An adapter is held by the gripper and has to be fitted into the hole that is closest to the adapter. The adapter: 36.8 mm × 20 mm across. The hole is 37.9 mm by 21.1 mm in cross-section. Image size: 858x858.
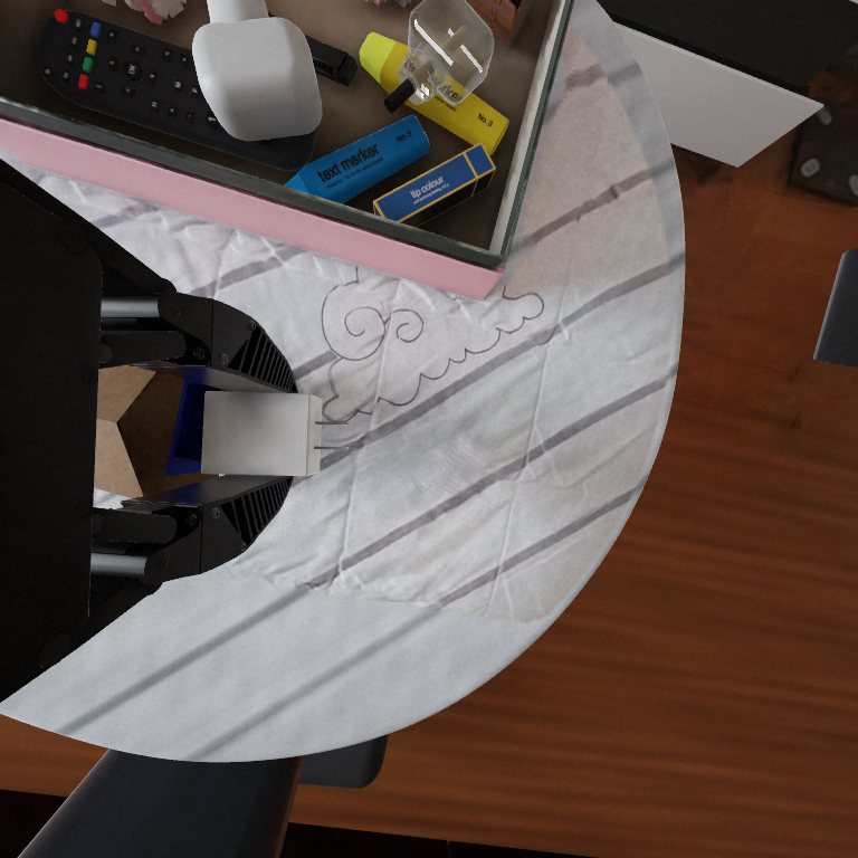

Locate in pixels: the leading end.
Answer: (214, 432)

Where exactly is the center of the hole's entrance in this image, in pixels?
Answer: (197, 425)

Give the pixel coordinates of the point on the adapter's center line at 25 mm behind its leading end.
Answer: (268, 434)

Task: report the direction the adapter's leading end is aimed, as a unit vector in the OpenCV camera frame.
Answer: [-1.00, -0.02, -0.02]

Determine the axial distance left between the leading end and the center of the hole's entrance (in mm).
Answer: 8.8

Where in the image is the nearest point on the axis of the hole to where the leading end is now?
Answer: (214, 429)

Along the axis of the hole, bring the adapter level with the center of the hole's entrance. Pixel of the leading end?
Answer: (197, 428)

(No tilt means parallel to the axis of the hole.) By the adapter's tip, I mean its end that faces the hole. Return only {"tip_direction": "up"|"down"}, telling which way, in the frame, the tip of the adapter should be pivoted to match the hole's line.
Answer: {"tip_direction": "up"}

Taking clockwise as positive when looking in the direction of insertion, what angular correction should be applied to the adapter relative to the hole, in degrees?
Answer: -3°

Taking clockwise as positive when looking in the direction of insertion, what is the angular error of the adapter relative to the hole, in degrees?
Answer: 3°

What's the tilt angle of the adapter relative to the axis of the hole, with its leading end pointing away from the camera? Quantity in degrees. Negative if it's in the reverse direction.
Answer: -6

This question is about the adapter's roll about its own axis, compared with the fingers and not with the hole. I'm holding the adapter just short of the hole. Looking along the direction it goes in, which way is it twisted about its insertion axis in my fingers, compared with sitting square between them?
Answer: Clockwise

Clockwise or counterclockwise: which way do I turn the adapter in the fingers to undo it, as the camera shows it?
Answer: counterclockwise
